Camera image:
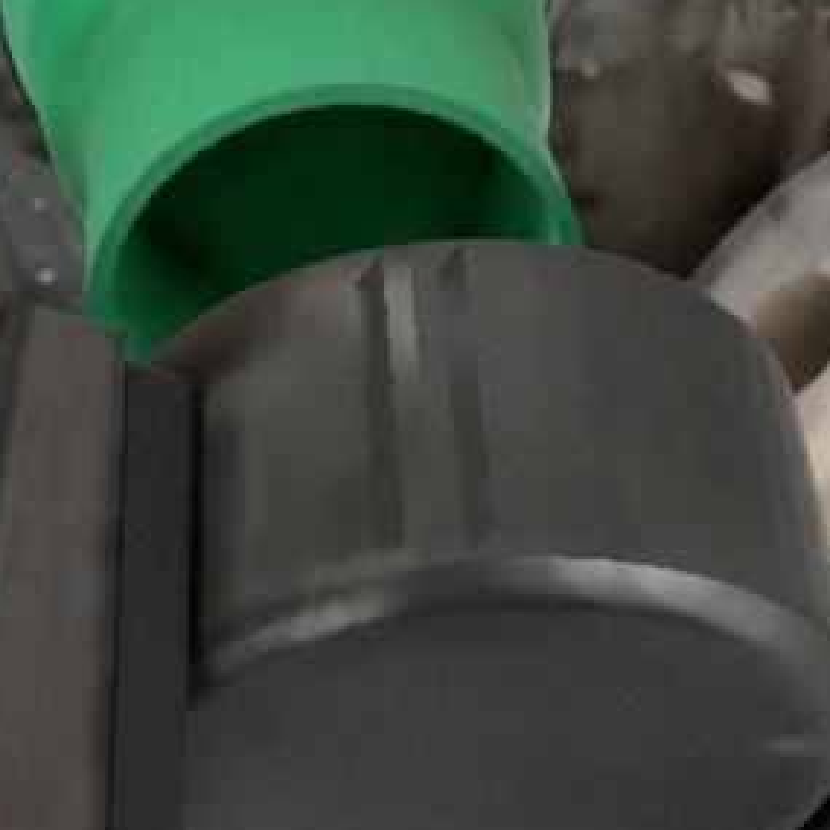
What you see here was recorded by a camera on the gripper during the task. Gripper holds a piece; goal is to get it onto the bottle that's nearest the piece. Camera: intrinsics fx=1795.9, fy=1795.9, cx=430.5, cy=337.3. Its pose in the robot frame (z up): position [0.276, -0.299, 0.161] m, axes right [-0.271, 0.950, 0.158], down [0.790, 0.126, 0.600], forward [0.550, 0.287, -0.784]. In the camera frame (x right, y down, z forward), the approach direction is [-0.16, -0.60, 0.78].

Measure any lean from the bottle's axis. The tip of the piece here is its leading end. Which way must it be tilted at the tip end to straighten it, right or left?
left
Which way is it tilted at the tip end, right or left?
right
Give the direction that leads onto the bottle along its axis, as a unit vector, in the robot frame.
[0.00, 0.00, -1.00]
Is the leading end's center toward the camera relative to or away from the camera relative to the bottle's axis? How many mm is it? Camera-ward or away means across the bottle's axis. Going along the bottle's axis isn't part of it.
away, 2 mm
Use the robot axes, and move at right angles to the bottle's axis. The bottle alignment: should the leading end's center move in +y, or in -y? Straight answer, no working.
-y
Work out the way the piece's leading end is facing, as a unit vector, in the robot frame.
[-0.22, 0.02, -0.97]
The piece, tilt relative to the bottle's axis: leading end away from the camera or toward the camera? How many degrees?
toward, 11°
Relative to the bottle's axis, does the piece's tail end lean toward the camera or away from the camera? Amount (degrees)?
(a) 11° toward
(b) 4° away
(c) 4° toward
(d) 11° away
d
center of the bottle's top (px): [341, 303]
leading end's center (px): [446, 478]
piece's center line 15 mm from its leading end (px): [473, 746]
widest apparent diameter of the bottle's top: 504 px
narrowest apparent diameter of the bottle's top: 401 px
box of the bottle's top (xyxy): [90, 85, 585, 488]
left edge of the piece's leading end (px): [102, 524]
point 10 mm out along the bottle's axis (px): [364, 416]
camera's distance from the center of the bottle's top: 10.1 cm
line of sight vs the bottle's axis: 37°
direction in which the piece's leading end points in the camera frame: [-0.08, -0.76, 0.65]
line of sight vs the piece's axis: 54°
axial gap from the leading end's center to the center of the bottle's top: 14 mm
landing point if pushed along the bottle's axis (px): [405, 314]
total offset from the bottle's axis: 4 mm
